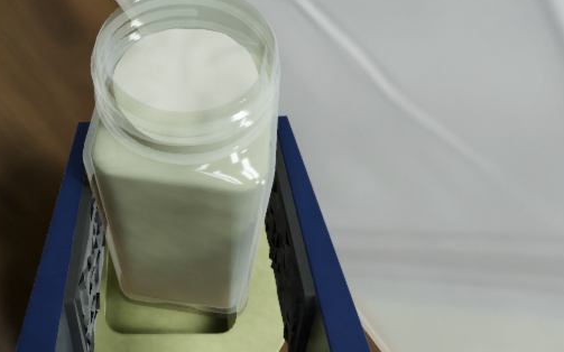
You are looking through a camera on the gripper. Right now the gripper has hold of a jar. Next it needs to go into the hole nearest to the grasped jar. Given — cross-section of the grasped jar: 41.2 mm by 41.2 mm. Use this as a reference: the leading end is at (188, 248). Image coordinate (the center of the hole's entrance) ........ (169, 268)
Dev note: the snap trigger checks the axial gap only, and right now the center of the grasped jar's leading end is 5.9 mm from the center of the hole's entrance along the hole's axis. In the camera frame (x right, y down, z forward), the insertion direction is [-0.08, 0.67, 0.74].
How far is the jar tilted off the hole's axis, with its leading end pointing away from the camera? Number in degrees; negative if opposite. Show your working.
If it were straight, the jar would be seen about 26° from end-on
It's seen about 22° from end-on
Its back end leans 26 - 22 = 4° towards the camera, so its leading end points away from the camera
Answer: 4

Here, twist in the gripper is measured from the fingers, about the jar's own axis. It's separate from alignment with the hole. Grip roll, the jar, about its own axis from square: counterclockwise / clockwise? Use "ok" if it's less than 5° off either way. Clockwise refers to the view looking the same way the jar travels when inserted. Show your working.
Across its leading end, its midline runs from (127, 239) to (251, 257)
Square in the fingers, that would run from (126, 249) to (250, 246)
So it's rolled about 10° clockwise
Answer: Clockwise

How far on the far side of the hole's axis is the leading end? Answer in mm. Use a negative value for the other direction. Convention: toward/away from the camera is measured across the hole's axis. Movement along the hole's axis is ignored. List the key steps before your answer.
Leading end at (188, 248), hole at (169, 268)
Gap along the axis ≈ 5.9 mm
Pushed straight in, it lands at (186, 255)
Its miss has a component of 15.8 px away from the camera
Scale that way ≈ 2.82 px/mm
Offset = 15.8 / 2.82 = 5.6 mm
Answer: 5.6

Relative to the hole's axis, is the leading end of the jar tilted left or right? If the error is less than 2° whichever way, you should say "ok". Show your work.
Leading end at (188, 248)
50 mm back along its center line: (187, 172)
If it were straight, that would be at (208, 163)
The difference has a component of 18.5 px left
At about 3.8 px/mm, that's 18.5 / 3.8 = 4.9 mm
Its back end leans asin(4.9 / 50) = 6° that way, so its leading end points right
Answer: Right

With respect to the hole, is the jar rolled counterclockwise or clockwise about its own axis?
Clockwise
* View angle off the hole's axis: 24°
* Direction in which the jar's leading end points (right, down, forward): [0.03, 0.63, 0.78]
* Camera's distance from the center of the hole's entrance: 19.7 cm
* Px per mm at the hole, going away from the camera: 2.9
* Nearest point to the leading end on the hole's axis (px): (171, 260)
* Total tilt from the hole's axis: 7°
